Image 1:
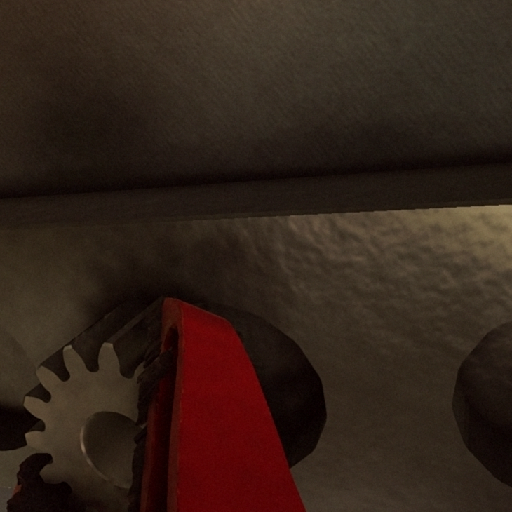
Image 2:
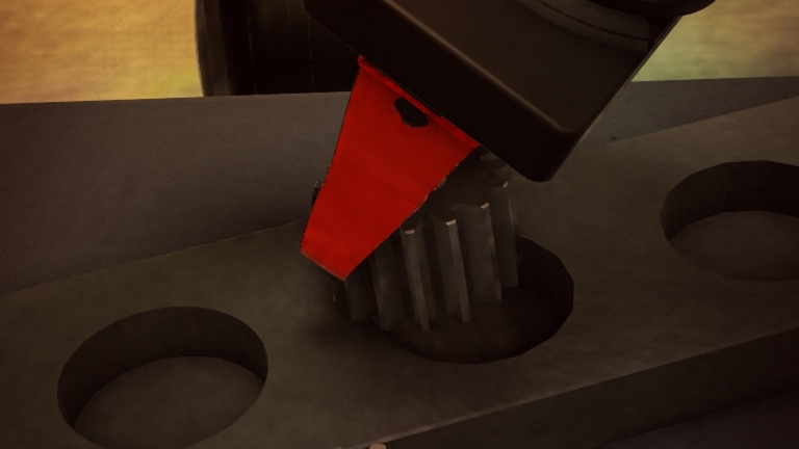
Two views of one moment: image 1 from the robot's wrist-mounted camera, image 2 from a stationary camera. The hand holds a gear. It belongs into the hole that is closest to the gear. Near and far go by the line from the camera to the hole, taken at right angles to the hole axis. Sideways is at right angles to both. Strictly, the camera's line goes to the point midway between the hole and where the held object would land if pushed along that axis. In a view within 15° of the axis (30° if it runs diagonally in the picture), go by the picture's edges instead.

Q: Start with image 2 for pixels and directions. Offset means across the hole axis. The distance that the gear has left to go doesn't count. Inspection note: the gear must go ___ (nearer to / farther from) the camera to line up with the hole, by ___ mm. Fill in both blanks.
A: Nearer to, 2.4 mm
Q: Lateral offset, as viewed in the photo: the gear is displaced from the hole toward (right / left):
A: Left
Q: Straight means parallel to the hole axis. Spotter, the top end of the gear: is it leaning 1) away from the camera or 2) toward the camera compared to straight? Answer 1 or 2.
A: 1
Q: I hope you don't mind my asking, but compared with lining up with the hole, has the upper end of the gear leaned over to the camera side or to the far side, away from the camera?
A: Far side
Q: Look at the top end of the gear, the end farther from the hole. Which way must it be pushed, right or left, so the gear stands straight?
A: Right
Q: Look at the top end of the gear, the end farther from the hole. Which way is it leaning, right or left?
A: Left
